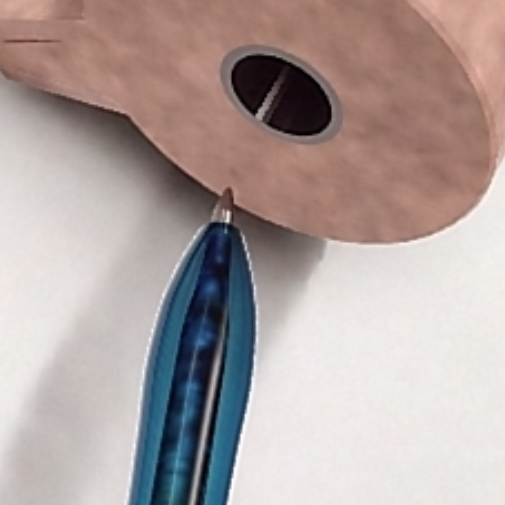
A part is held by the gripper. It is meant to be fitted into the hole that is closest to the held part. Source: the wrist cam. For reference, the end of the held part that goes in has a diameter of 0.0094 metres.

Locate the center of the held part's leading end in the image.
(228, 187)

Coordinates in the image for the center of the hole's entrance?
(281, 96)

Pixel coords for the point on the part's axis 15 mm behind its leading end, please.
(207, 319)

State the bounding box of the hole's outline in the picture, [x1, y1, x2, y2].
[230, 54, 331, 136]

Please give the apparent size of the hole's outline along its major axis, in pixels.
112 px

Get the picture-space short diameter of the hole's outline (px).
66 px

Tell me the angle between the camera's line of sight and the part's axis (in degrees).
52 degrees

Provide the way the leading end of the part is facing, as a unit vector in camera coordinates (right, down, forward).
[0.14, -0.89, 0.44]

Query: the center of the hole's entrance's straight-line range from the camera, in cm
15.6 cm

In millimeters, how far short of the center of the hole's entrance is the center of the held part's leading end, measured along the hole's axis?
11.6 mm

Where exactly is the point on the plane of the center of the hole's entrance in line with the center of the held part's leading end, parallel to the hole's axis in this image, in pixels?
(280, 98)

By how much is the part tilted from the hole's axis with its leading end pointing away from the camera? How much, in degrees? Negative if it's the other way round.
+9

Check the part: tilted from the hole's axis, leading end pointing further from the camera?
Yes

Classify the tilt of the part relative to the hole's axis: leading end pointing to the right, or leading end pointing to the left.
Left

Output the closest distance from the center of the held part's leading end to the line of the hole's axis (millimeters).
0.3 mm
